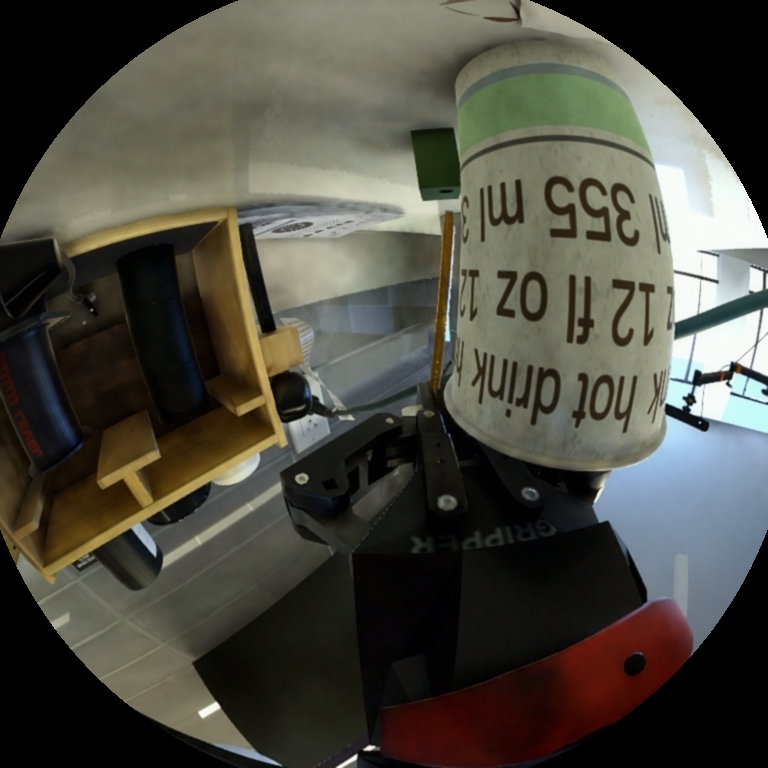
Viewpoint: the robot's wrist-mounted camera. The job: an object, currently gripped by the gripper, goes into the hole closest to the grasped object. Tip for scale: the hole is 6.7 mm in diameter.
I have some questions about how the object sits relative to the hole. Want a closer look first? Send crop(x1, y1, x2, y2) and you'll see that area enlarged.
crop(410, 170, 510, 270)
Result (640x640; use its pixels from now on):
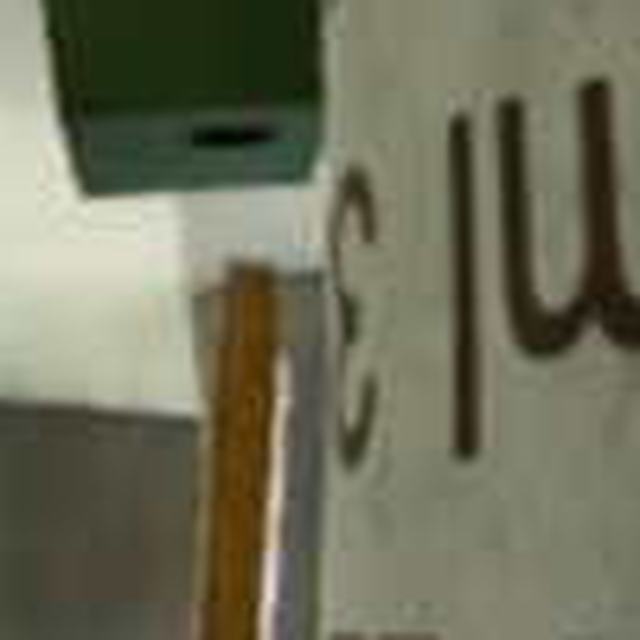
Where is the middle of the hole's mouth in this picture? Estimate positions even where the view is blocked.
(230,136)
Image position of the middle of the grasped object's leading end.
(252,260)
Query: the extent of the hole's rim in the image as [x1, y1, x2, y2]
[185, 125, 275, 147]
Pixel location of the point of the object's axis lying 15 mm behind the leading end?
(242,452)
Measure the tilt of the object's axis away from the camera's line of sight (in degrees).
82
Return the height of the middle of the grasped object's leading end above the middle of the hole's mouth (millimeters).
9.9
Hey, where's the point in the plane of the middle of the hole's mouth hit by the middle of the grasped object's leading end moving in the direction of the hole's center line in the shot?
(237,137)
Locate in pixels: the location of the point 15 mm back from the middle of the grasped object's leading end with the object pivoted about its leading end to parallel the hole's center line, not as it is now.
(272,452)
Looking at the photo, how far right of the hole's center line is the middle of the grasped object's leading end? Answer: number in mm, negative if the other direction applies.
0.5
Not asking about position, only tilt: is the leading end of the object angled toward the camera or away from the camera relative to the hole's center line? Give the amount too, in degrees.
2 deg toward
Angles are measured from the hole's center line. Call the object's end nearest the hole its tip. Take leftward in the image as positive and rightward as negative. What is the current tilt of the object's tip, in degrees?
-9°
